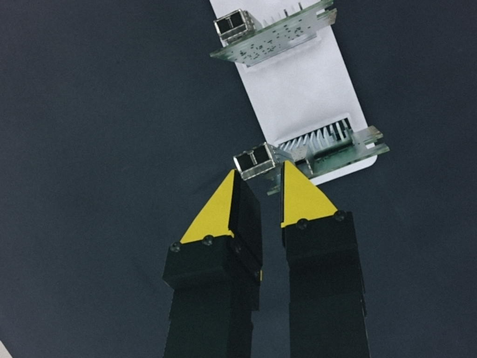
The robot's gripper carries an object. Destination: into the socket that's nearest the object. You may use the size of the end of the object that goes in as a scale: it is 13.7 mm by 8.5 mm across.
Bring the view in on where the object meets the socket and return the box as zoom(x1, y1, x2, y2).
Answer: zoom(240, 110, 350, 220)
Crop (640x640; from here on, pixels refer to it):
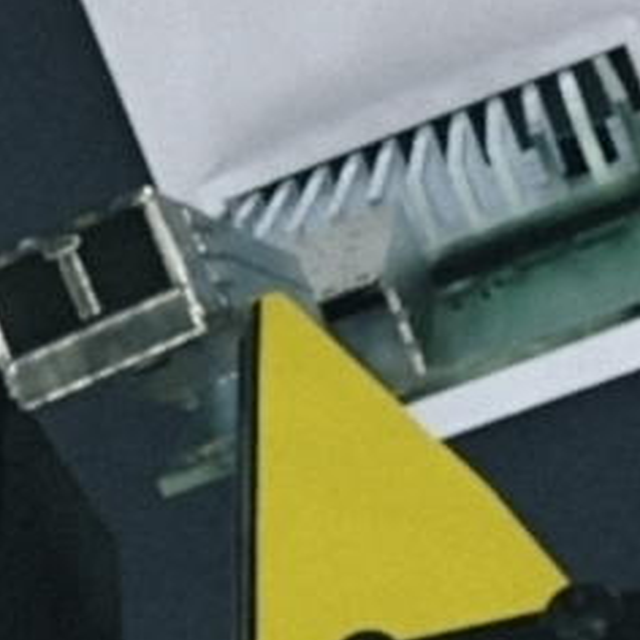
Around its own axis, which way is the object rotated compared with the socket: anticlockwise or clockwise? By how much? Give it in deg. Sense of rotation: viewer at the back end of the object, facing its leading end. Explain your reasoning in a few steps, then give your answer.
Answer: Across its leading end, its midline runs from (224,286) to (263,378)
Matched to the socket, that would run from (227,286) to (261,379)
So it's rolled about 3° anticlockwise
=> anticlockwise, 3°
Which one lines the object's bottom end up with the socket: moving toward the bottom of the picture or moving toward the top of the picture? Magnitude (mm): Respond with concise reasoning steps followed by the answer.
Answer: Leading end at (244,332), socket at (323,360)
Gap along the axis ≈ 3.7 mm
Pushed straight in, it lands at (248,324)
Its miss has a component of 33.2 px toward the top of the picture
Scale that way ≈ 11.49 px/mm
Offset = 33.2 / 11.49 = 2.9 mm
=> down, 2.9 mm
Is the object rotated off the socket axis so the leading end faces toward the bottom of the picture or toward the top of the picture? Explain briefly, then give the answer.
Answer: Leading end at (244,332)
50 mm back along its center line: (103,295)
If it were straight, that would be at (174,475)
The difference has a component of 171.8 px toward the top of the picture
At about 14.96 px/mm, that's 171.8 / 14.96 = 11.5 mm
Its back end leans asin(11.5 / 50) = 13° that way, so its leading end points toward the bottom of the picture
=> down
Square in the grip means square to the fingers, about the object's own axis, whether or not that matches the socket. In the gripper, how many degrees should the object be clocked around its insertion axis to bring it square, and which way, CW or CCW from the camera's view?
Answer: 11° CW
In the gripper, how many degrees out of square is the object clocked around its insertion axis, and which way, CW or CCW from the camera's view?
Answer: 11° CCW
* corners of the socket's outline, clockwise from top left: (225,337), (379,278), (422,383), (268,441)
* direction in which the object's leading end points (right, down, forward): [0.28, 0.02, 0.96]
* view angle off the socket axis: 12°
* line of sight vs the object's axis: 11°
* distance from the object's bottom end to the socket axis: 7.1 mm
